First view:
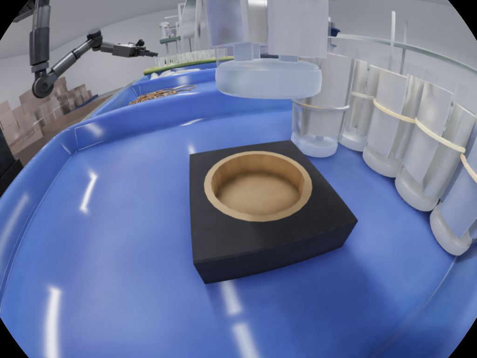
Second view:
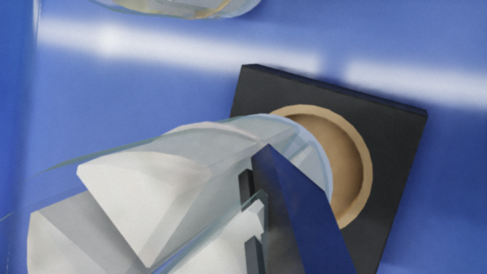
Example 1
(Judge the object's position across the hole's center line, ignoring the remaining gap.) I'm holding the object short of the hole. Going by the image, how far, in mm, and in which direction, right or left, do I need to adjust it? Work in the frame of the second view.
3.0 mm, right
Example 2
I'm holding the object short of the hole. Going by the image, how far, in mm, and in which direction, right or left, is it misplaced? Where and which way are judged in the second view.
3.0 mm, left
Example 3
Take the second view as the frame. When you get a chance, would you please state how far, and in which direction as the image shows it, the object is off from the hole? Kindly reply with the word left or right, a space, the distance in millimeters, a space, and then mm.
left 3.0 mm
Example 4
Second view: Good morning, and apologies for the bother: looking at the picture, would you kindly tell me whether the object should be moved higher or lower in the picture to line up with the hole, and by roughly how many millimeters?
Lower, by 6.0 mm
